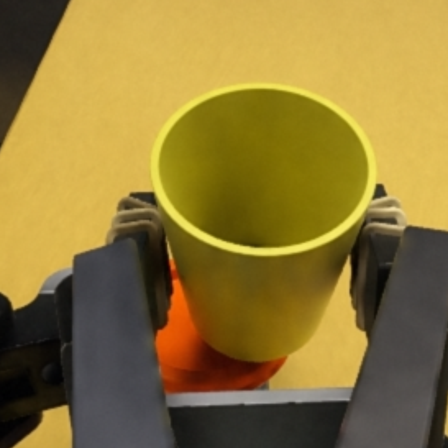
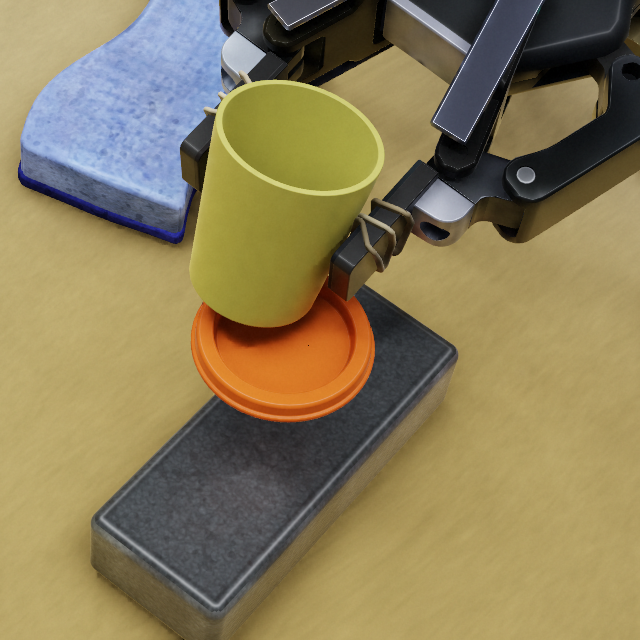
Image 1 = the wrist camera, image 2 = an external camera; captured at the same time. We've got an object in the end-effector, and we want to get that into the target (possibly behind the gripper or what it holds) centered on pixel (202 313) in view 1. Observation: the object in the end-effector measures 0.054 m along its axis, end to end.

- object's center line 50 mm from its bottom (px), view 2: (297, 146)
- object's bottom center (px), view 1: (256, 302)
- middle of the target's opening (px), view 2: (284, 332)
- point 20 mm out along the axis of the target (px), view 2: (291, 290)
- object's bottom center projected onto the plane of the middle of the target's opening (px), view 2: (249, 297)
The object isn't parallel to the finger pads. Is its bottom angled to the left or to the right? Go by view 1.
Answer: left
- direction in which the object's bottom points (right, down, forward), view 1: [-0.04, 0.49, 0.87]
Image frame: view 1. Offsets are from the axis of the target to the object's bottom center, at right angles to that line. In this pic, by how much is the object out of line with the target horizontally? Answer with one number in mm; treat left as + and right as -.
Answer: -14.6 mm
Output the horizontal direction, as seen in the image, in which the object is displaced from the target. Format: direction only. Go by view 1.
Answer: right
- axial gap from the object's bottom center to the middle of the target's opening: 7.8 mm
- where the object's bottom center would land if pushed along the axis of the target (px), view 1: (255, 322)
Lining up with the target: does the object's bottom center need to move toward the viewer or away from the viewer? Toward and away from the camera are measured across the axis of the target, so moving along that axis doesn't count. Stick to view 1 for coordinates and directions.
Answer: away
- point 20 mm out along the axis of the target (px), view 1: (200, 260)
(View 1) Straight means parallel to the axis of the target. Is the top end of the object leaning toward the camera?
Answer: Yes
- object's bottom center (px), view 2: (252, 281)
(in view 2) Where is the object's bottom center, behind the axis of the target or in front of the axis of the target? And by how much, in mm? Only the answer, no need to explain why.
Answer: behind, 9.9 mm
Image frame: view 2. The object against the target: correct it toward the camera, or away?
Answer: toward the camera
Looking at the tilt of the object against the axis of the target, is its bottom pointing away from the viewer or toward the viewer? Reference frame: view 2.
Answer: toward
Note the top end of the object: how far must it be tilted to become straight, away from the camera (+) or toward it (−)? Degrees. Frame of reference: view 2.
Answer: -11°
